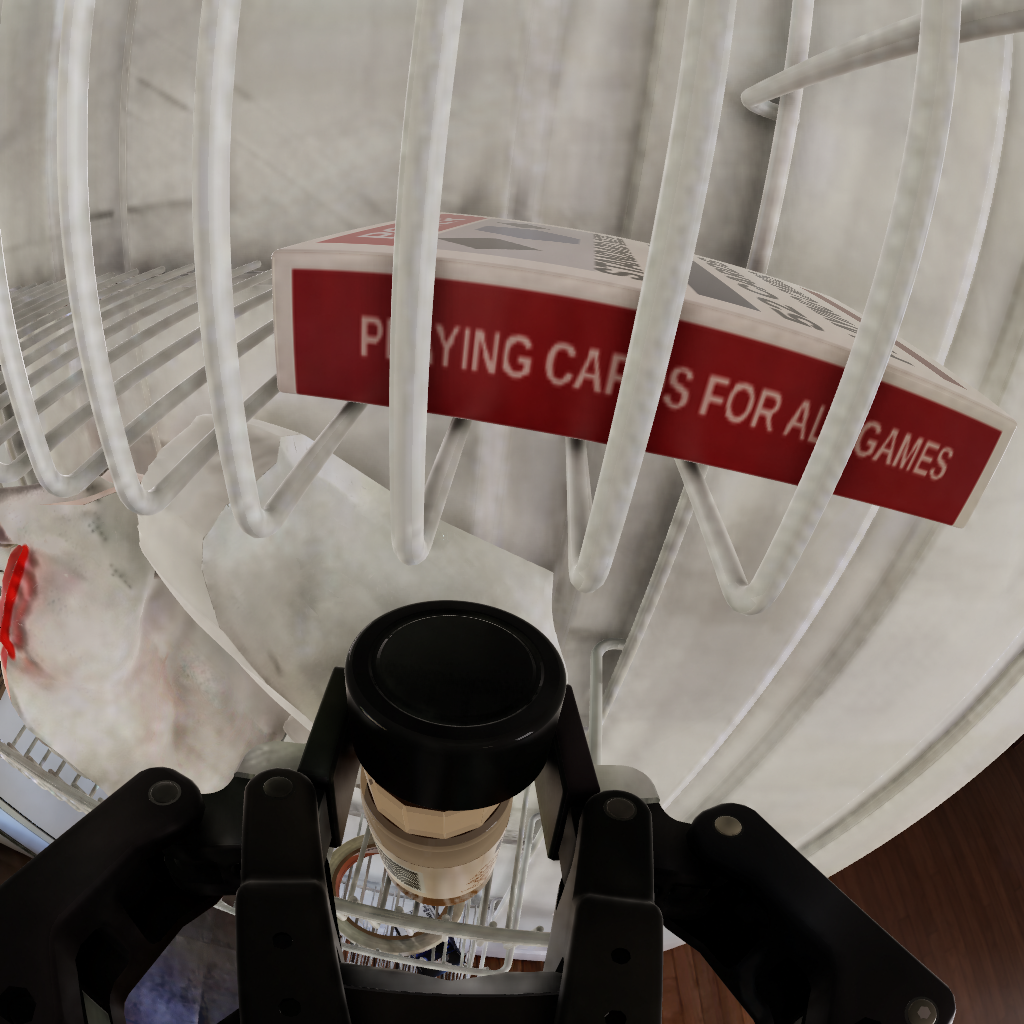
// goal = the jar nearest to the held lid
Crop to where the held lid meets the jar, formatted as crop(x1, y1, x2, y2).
crop(290, 580, 630, 920)
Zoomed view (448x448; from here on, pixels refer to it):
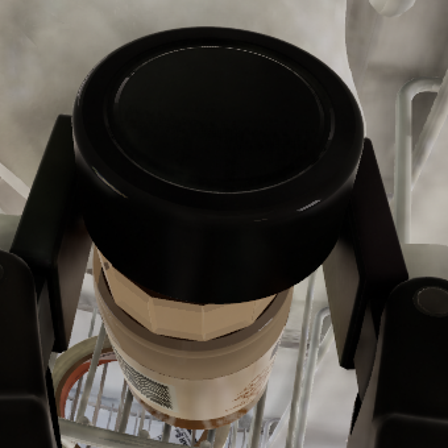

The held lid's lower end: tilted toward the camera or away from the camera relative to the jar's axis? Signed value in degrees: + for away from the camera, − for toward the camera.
-10

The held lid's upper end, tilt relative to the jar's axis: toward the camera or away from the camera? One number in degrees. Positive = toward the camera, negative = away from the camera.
-10

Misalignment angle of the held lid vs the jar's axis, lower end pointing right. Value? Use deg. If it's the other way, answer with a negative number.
-1

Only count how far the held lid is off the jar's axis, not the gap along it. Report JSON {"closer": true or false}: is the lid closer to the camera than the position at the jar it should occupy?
{"closer": true}

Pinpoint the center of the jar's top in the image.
(192, 220)

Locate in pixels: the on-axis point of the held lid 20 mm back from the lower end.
(219, 108)

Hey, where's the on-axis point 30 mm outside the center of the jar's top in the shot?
(193, 128)

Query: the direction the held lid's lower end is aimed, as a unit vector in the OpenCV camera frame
[-0.12, 0.90, 0.41]

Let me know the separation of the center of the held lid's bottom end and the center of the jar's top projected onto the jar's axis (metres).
0.0159 m

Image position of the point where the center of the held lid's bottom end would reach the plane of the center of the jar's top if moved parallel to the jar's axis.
(210, 238)

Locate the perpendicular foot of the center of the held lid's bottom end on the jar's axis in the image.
(193, 176)
